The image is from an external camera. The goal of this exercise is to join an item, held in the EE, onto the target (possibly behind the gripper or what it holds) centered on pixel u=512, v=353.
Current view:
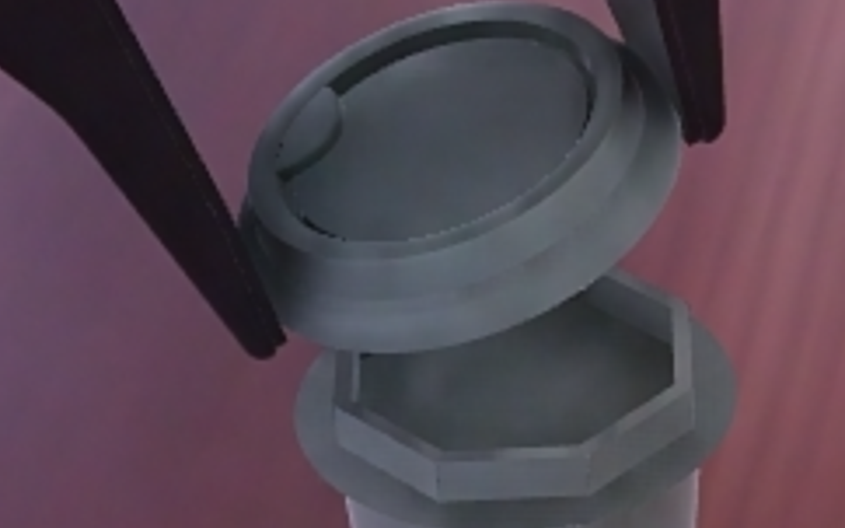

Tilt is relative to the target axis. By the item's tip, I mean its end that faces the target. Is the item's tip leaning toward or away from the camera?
It's leaning away from the camera.
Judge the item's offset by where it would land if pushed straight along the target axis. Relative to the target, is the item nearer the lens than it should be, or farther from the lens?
Farther
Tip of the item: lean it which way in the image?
Left
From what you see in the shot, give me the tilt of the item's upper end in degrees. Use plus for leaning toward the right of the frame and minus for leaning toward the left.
-15°
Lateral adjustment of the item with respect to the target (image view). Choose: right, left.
Right
